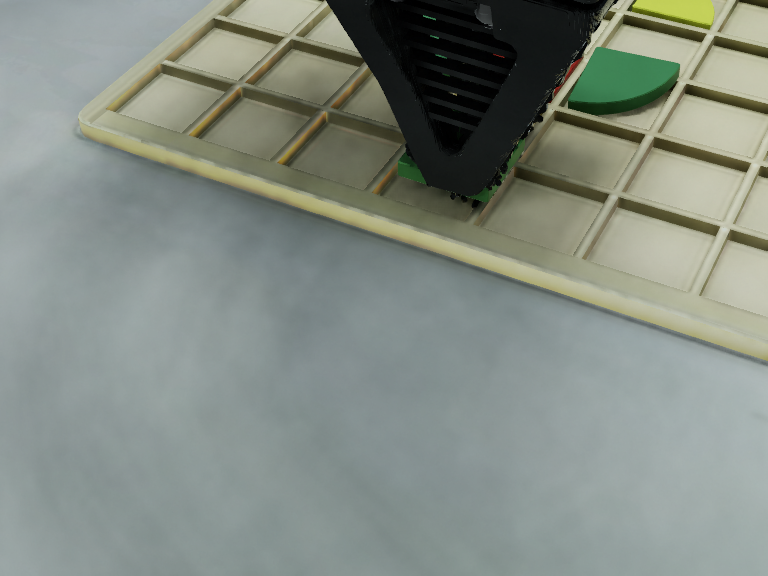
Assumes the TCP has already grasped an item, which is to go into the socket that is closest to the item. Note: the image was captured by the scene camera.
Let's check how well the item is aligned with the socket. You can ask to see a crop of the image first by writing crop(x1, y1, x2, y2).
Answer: crop(330, 70, 620, 360)
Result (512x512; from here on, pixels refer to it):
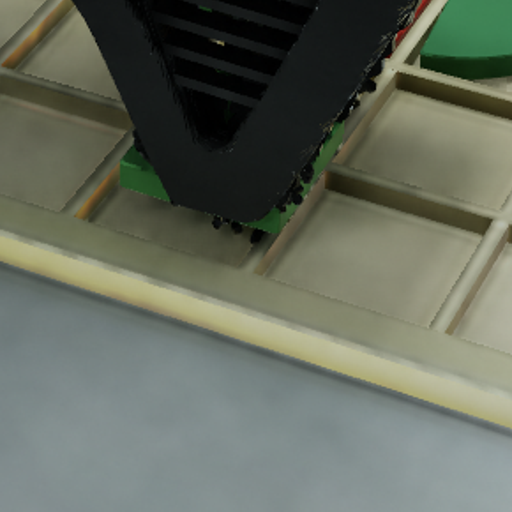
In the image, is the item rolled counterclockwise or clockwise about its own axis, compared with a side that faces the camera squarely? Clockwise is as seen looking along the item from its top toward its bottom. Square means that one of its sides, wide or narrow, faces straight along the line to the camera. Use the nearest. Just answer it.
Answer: Clockwise
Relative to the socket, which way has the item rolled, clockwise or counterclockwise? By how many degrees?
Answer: Counterclockwise, 1°
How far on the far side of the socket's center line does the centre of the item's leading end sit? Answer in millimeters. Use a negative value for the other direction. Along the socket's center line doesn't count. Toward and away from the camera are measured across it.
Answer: 0.6
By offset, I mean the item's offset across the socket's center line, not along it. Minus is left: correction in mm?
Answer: -5.8 mm
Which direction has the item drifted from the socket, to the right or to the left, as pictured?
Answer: It has drifted to the right.
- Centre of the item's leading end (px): [232, 163]
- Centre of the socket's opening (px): [193, 191]
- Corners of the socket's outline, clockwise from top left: [153, 120], [313, 166], [237, 268], [70, 217]
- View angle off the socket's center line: 52°
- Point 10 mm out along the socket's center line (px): [193, 138]
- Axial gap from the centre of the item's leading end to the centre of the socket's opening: 4.9 mm
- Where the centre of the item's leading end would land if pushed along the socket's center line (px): [231, 189]
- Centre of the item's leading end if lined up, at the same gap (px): [193, 165]
